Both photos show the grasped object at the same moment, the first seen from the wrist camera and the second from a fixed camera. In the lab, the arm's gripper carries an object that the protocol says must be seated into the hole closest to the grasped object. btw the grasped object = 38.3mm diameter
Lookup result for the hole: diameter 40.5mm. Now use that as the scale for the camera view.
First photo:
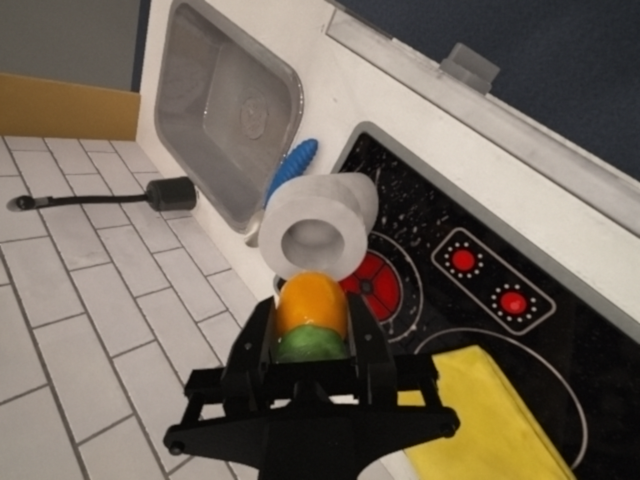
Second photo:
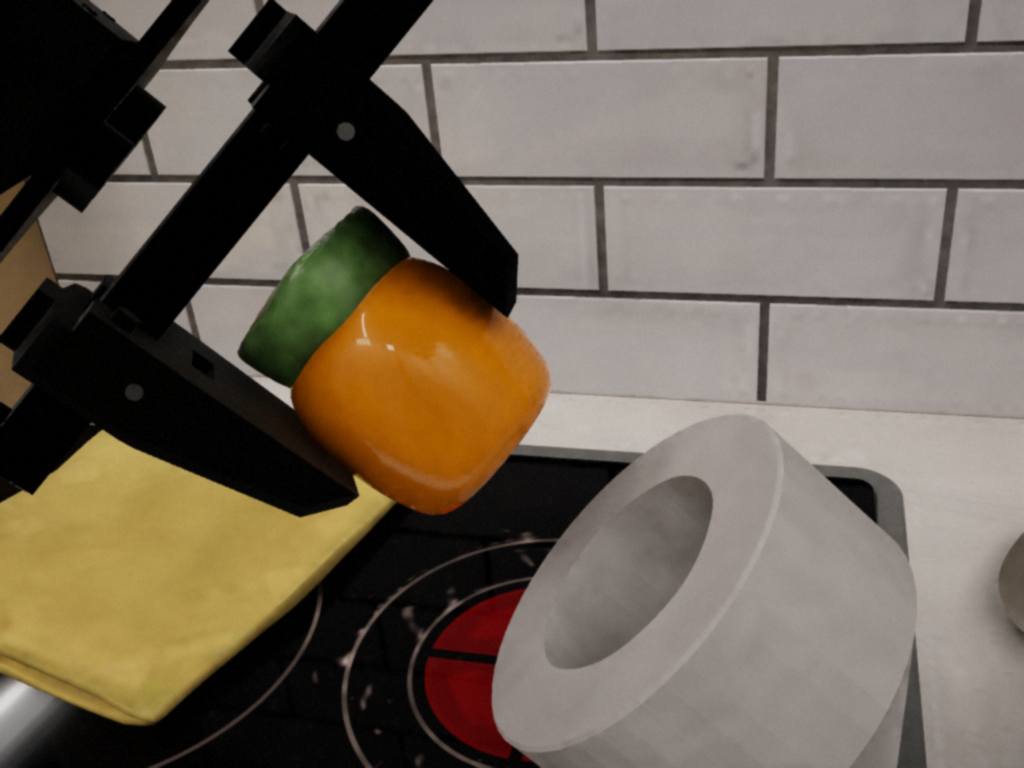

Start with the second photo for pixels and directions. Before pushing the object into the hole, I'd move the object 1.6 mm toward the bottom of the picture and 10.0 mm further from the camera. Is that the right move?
No. That move goes the wrong way. Tilt the object's tail end 8° nearer to the camera, pivoting on its leading end. Move the object 1.6 mm toward the bottom of the picture and 10.0 mm nearer to the camera. Then slide it straight in.
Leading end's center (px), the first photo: [312, 287]
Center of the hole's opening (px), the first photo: [312, 245]
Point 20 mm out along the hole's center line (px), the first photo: [312, 265]
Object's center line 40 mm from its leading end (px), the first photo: [312, 350]
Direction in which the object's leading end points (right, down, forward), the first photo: [-0.01, -0.67, 0.74]
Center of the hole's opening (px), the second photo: [624, 569]
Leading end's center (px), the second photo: [500, 453]
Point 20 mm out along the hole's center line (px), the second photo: [539, 498]
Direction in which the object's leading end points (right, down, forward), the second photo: [0.75, 0.65, 0.10]
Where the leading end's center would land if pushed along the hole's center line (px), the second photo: [612, 547]
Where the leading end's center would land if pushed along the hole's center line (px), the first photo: [313, 258]

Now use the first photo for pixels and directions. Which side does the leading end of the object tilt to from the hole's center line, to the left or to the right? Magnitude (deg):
Left, 1°

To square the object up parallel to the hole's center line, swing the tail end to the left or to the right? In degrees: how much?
Left, 1°
